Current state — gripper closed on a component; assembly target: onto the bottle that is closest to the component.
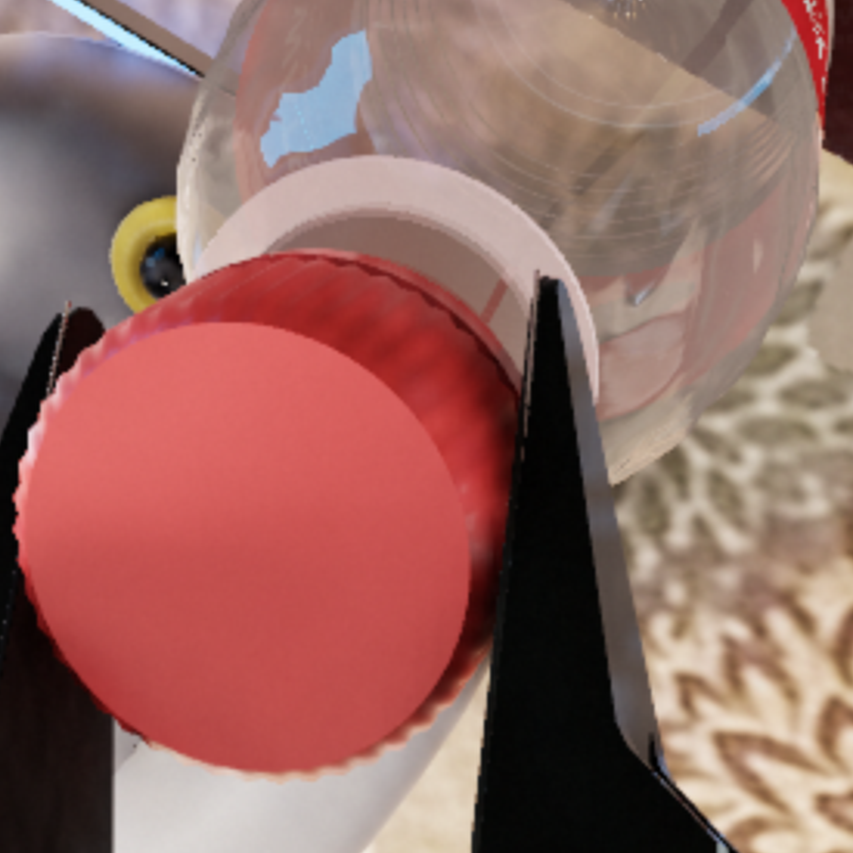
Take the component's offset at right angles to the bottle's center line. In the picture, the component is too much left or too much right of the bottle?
Too much right

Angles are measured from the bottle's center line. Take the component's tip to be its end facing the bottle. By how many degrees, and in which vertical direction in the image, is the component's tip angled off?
8° down

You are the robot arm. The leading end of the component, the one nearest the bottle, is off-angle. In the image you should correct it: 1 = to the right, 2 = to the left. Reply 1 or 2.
2
